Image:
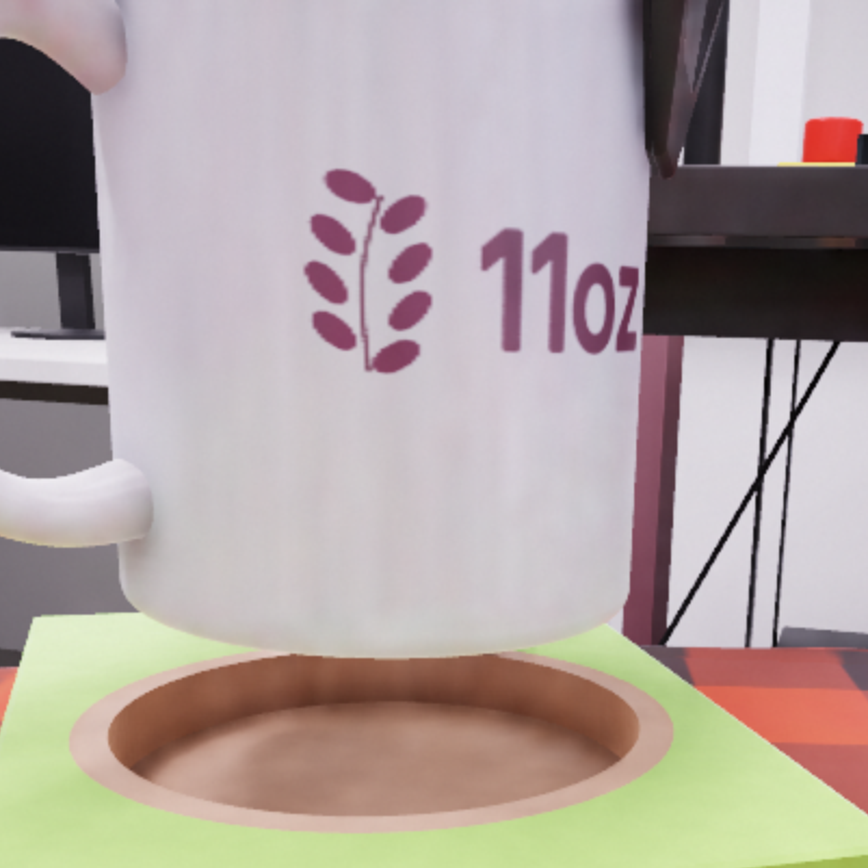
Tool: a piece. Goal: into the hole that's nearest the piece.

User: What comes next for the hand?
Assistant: Shift the piece 10.8 mm nearer to the camera. Then slide it straight in.
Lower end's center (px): (382, 596)
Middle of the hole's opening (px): (381, 716)
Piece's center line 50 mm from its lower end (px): (384, 287)
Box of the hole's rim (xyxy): [107, 648, 638, 816]
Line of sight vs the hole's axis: 71 deg
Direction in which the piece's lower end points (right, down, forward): [-0.05, 0.95, 0.31]
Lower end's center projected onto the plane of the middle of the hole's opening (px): (383, 697)
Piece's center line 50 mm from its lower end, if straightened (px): (379, 287)
